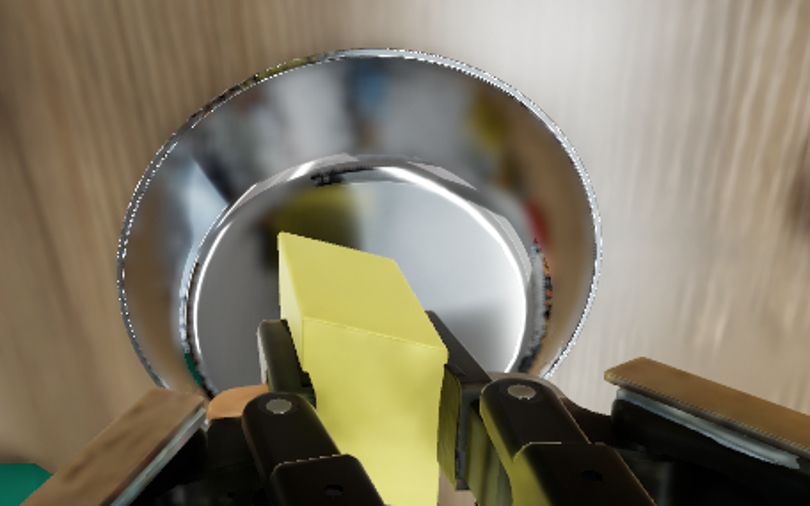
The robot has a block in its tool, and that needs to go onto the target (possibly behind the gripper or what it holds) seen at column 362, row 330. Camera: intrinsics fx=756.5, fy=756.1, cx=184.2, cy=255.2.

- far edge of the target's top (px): (393, 460)
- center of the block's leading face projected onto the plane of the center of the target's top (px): (329, 288)

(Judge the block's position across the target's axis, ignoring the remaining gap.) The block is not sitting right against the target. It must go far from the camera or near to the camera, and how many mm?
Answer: Far from the camera, by 14.5 mm.
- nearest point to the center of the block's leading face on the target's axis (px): (371, 363)
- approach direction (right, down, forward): [0.07, -0.45, 0.89]
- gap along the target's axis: 15.1 mm
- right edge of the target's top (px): (543, 292)

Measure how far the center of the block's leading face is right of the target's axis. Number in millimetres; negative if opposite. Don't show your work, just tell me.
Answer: -5.7

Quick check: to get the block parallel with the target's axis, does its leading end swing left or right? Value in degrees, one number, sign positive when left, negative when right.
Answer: -4.1

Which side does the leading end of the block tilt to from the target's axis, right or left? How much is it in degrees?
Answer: left, 4.1 degrees
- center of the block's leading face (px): (336, 319)
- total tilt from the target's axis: 4.2 degrees
